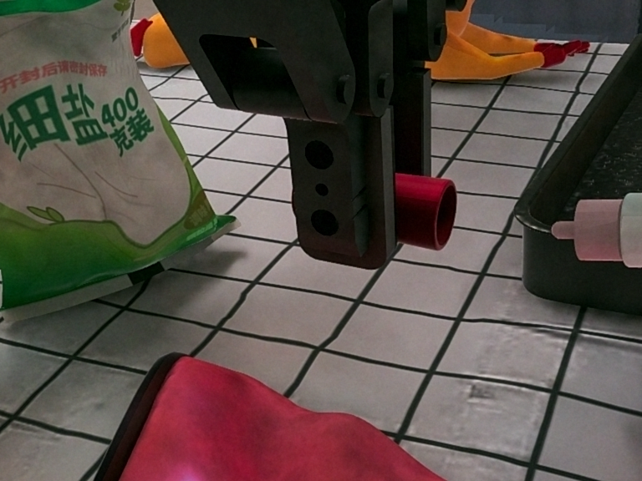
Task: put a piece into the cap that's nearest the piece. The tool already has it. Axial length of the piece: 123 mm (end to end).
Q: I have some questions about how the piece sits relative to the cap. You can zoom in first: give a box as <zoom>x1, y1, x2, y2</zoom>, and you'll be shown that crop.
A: <zoom>320, 90, 590, 360</zoom>
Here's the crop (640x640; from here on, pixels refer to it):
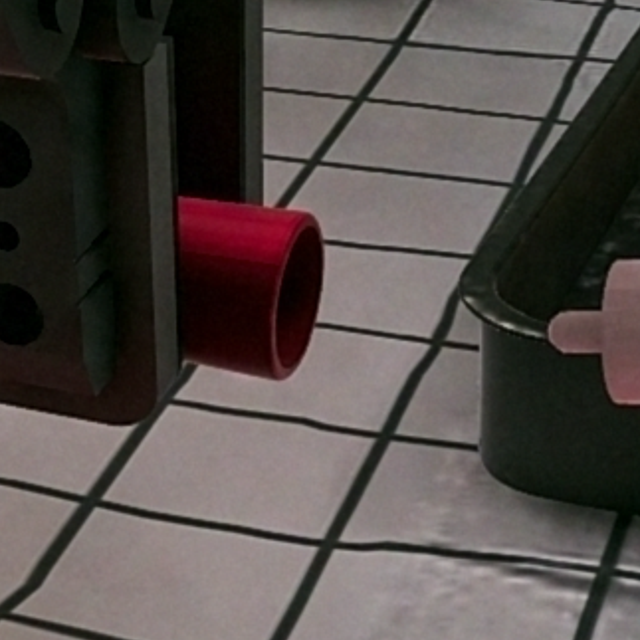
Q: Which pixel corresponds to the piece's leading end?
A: [549, 331]
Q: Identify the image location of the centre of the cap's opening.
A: [299, 297]
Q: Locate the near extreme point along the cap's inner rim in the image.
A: [278, 294]
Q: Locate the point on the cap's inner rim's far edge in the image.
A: [318, 300]
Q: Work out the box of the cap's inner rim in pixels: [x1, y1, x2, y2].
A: [275, 226, 322, 369]
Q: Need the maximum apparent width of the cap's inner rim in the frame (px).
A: 145 px
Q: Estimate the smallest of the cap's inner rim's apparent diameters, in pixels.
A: 40 px
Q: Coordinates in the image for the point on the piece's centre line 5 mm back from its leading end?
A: [605, 331]
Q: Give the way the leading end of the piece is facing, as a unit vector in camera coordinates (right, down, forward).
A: [-0.88, -0.01, 0.48]
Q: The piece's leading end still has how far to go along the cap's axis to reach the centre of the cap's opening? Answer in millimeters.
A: 24.1 mm
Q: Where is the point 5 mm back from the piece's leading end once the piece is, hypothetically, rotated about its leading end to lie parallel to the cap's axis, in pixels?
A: [605, 340]
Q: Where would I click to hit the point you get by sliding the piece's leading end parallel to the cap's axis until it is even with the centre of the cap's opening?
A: [292, 288]
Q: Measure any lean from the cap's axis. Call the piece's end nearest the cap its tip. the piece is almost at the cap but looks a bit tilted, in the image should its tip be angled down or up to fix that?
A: its tip should be angled up.
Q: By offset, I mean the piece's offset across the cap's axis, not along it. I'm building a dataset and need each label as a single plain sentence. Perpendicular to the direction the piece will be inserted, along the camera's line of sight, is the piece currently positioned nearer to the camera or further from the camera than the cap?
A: It is positioned nearer to the camera.
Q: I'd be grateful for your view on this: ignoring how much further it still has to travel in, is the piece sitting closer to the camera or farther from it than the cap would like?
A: closer
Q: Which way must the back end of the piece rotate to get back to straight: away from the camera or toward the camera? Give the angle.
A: Away from the camera, 5°
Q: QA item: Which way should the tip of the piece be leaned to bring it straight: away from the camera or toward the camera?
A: The tip should be leaned 5° toward the camera.
